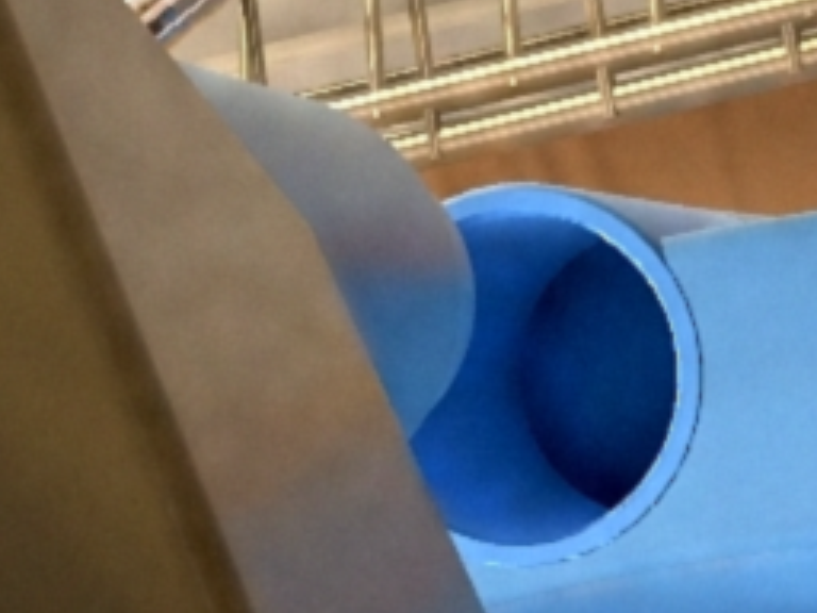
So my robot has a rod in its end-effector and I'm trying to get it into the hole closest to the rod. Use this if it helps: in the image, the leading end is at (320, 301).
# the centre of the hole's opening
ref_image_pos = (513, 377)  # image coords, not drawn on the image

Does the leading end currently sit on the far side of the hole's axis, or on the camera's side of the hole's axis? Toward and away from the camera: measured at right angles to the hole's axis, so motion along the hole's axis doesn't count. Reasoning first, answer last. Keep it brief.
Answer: Leading end at (320, 301), hole at (513, 377)
Gap along the axis ≈ 16.7 mm
Pushed straight in, it lands at (435, 304)
Its miss has a component of 78.4 px away from the camera
Scale that way ≈ 16.03 px/mm
Offset = 78.4 / 16.03 = 4.9 mm
So: Far side
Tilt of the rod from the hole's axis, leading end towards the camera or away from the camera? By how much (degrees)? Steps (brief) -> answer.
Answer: If it were straight, the rod would be seen about 24° from end-on
It's seen about 11° from end-on
Its rear end leans 24 - 11 = 13° towards the camera, so its leading end points away from the camera
So: Away, 13°
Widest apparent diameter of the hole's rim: 330 px
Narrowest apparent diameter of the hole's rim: 314 px
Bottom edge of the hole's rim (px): (513, 542)
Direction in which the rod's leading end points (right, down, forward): [0.36, -0.05, 0.93]
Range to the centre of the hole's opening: 19.4 cm
